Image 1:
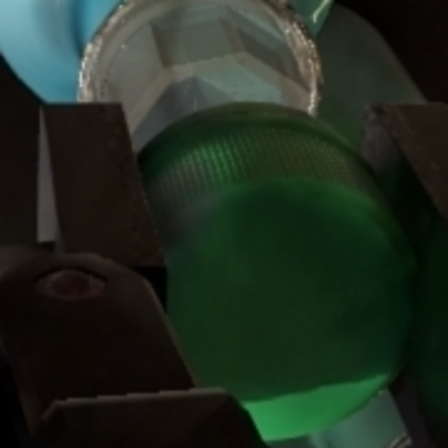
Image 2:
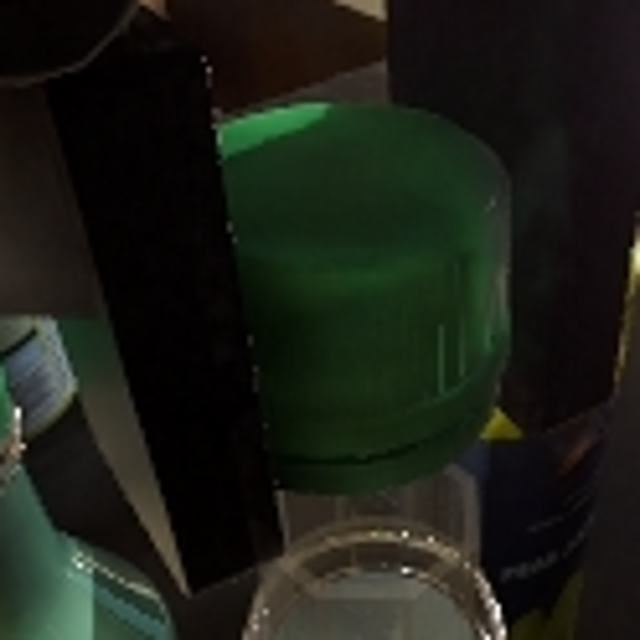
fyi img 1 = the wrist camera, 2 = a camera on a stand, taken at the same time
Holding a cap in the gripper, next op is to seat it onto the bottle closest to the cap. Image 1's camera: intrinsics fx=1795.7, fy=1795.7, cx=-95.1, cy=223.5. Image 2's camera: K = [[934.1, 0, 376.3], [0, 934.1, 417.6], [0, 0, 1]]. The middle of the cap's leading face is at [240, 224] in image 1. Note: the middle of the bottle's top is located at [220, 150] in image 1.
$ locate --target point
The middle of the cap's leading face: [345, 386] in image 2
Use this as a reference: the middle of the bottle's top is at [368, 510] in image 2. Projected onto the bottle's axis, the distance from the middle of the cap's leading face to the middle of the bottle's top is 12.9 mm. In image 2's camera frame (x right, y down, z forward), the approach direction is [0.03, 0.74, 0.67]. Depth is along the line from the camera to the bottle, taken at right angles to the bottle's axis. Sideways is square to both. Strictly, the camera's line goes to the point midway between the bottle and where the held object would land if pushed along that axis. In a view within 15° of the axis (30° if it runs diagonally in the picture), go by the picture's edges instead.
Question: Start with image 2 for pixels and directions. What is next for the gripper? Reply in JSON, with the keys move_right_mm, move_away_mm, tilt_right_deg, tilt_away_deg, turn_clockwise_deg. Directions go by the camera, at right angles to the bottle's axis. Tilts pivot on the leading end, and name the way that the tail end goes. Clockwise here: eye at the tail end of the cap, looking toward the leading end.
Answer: {"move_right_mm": 1.3, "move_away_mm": -1.9, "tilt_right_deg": 1, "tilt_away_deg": 0, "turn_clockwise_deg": 0}
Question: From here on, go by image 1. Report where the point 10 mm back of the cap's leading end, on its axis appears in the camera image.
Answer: [258, 271]
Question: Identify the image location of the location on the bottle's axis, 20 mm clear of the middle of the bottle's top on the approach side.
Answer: [250, 234]
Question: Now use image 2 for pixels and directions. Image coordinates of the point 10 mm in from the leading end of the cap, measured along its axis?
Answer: [336, 283]
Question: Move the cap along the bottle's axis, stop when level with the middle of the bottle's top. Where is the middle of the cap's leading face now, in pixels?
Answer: [352, 496]
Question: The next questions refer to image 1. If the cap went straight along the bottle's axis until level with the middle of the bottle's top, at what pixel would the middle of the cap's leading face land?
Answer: [222, 171]
